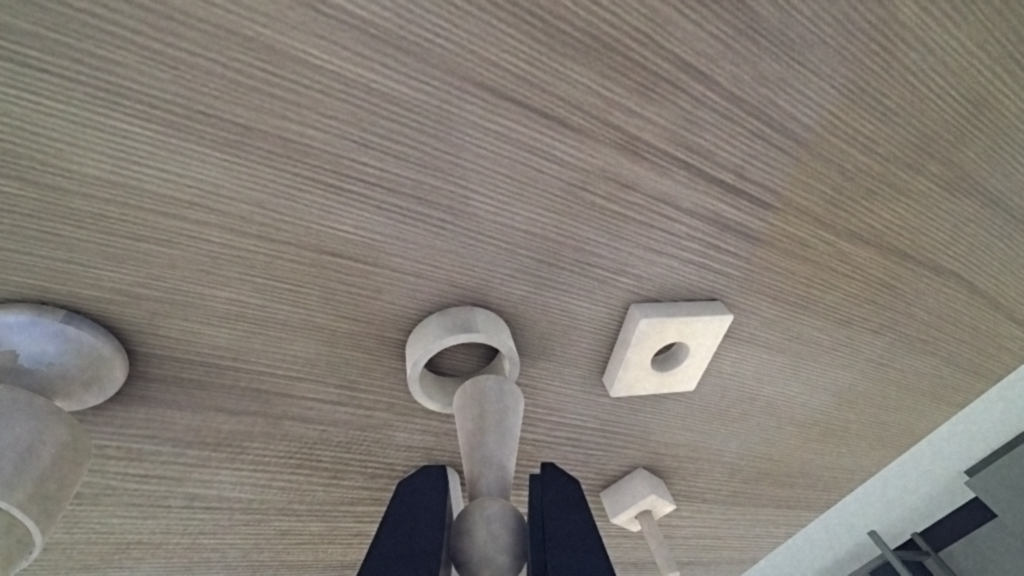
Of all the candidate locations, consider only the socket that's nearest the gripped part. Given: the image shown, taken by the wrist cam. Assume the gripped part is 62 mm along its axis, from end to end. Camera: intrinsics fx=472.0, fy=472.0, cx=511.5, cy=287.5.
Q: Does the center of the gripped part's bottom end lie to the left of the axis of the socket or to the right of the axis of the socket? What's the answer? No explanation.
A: right
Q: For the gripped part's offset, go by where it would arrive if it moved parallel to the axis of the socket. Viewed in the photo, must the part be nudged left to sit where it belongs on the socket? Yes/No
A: Yes
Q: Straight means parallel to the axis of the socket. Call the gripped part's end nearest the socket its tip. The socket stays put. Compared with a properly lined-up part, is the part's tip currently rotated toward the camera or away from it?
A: The tip is rotated 12.8° away from the camera.
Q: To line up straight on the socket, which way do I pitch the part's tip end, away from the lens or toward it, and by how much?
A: Toward the lens, 12.8°
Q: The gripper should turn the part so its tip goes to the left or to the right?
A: So the tip goes to the left.
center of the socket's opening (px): [465, 376]
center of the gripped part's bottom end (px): [488, 403]
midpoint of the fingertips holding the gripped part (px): [490, 488]
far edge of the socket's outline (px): [472, 405]
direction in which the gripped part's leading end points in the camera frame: [-0.05, -0.43, 0.90]
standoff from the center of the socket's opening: 13.8 mm
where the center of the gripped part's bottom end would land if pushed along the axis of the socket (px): [481, 373]
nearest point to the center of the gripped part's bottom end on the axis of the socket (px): [471, 406]
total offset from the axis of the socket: 6.0 mm
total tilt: 15.4°
